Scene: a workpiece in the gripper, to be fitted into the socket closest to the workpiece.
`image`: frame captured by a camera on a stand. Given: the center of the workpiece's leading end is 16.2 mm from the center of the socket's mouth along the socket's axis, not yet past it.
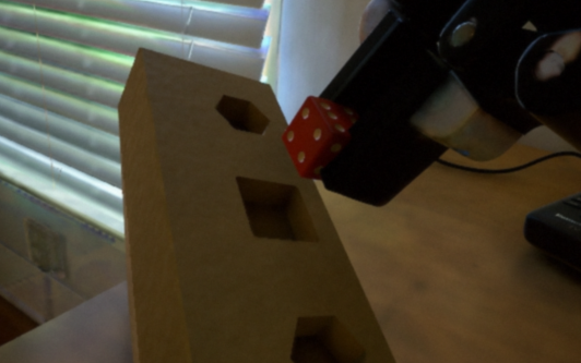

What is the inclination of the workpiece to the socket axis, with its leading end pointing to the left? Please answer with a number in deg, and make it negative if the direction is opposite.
-0.7
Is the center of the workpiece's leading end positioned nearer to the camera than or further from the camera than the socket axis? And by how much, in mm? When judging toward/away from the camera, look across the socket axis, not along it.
3 mm further
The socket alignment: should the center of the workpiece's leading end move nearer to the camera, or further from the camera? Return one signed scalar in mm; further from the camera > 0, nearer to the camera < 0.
-3
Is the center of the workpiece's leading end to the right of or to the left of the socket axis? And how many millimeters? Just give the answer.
0 mm
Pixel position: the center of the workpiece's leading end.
(312, 161)
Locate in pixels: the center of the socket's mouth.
(277, 209)
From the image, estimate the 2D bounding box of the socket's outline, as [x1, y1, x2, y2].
[234, 175, 321, 242]
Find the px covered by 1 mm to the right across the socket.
3.8
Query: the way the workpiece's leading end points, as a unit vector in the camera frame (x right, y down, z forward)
[-0.48, 0.71, 0.51]
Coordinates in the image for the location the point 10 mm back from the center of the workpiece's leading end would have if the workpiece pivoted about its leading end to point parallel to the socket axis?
(333, 131)
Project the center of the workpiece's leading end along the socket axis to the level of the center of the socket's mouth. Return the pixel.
(282, 204)
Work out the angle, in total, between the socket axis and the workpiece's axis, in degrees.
0.7
